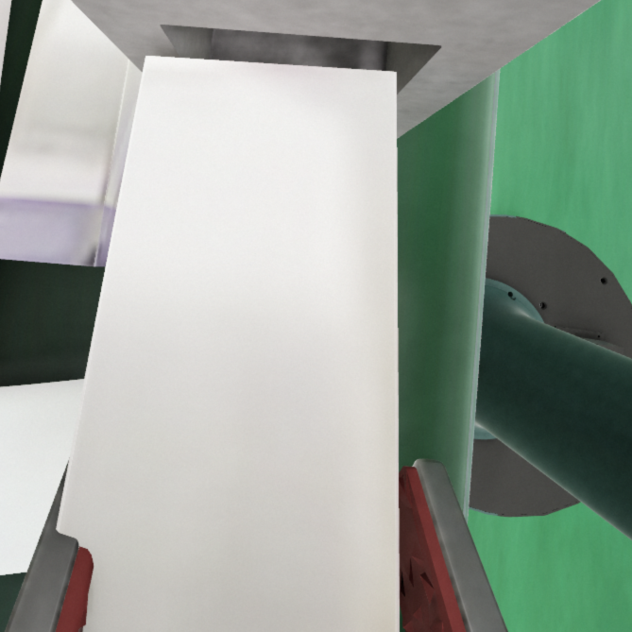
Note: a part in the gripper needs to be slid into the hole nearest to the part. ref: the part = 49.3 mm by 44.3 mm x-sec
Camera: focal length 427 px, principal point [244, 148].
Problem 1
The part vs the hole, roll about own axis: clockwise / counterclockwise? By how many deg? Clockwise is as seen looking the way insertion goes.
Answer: clockwise, 1°
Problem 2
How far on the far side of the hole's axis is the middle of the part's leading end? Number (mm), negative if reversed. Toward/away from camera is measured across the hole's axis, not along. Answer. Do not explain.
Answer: 7
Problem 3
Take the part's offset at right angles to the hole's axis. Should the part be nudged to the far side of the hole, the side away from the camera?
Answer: No
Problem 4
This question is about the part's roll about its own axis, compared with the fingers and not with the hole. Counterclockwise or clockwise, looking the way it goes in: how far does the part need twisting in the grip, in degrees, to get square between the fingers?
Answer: clockwise, 7 degrees
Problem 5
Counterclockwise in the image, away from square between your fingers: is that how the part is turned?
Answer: Yes
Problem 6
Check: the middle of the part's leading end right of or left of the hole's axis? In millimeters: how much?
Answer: left, 5 mm
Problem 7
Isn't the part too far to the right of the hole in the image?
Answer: No
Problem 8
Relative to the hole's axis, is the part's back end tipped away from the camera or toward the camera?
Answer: toward
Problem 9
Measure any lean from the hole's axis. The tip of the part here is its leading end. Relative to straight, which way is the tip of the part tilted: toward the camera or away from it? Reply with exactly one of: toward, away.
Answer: away
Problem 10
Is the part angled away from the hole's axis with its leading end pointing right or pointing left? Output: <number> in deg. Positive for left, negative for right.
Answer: 1
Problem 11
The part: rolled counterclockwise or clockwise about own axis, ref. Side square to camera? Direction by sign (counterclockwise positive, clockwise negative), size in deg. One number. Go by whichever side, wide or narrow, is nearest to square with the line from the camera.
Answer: 2
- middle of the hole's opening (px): [293, 75]
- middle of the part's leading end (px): [268, 107]
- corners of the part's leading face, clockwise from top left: [144, 55], [397, 71], [353, 144], [185, 130]
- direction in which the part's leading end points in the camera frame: [0.10, -0.95, 0.29]
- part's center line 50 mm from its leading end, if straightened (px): [243, 321]
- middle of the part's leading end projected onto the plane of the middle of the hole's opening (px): [270, 82]
